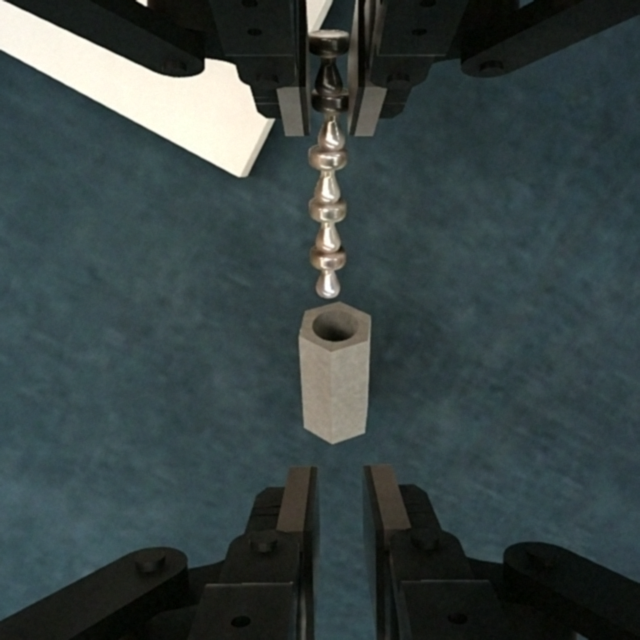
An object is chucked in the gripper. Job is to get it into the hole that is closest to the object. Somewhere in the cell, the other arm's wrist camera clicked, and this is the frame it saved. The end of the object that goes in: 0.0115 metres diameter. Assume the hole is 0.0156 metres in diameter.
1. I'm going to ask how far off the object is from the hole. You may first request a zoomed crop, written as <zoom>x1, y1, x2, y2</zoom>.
<zoom>190, 130, 400, 340</zoom>
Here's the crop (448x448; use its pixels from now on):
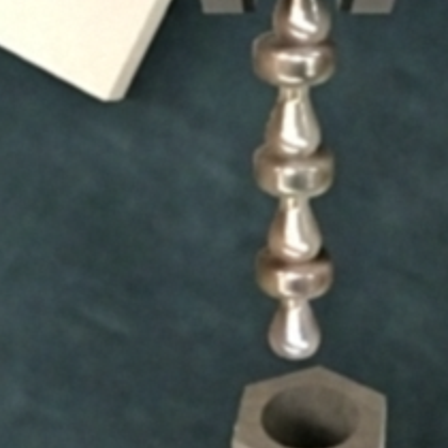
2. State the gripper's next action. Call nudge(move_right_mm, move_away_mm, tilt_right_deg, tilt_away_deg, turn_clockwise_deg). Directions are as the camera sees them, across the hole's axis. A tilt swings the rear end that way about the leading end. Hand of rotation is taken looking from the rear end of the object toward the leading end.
nudge(2.2, -4.9, -1, -8, 0)
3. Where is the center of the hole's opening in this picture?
x=310, y=417
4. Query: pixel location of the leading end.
x=294, y=350
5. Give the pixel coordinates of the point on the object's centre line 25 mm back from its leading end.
x=294, y=199
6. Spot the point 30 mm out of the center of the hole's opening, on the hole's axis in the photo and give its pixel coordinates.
x=308, y=256
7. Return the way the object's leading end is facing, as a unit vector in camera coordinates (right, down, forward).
[0.00, 0.84, 0.54]
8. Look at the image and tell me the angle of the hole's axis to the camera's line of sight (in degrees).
49
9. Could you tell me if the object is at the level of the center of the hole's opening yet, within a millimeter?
no
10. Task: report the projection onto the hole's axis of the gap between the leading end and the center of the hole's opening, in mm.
9.3
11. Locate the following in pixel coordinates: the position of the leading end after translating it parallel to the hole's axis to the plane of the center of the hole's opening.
x=295, y=397
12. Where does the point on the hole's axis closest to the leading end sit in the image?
x=309, y=370
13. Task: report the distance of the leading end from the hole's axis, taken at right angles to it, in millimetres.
5.3
